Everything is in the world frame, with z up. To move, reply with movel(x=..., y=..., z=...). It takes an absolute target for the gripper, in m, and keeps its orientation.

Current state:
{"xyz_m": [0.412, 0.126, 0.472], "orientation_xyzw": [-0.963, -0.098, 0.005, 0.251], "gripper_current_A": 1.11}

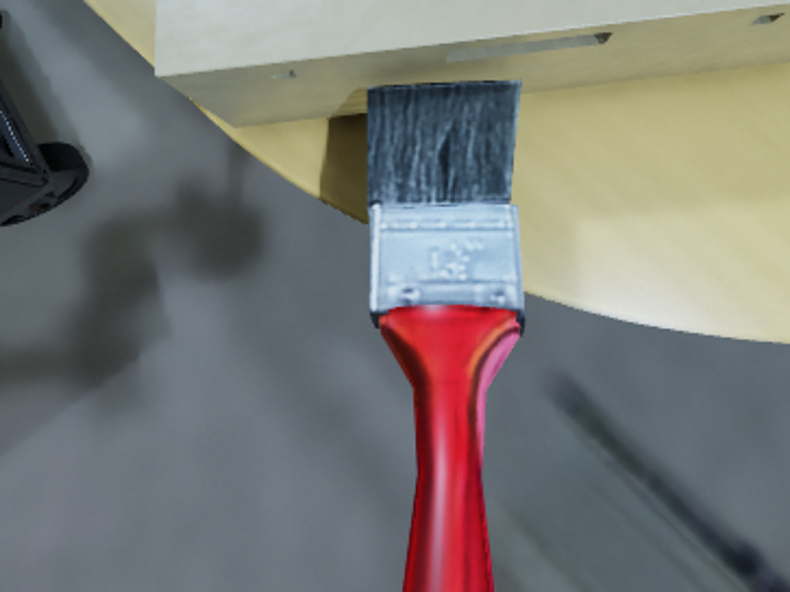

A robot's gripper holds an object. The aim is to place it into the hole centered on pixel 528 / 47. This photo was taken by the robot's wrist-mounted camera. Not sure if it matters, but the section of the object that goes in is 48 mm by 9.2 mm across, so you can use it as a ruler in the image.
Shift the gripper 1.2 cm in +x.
movel(x=0.424, y=0.126, z=0.472)
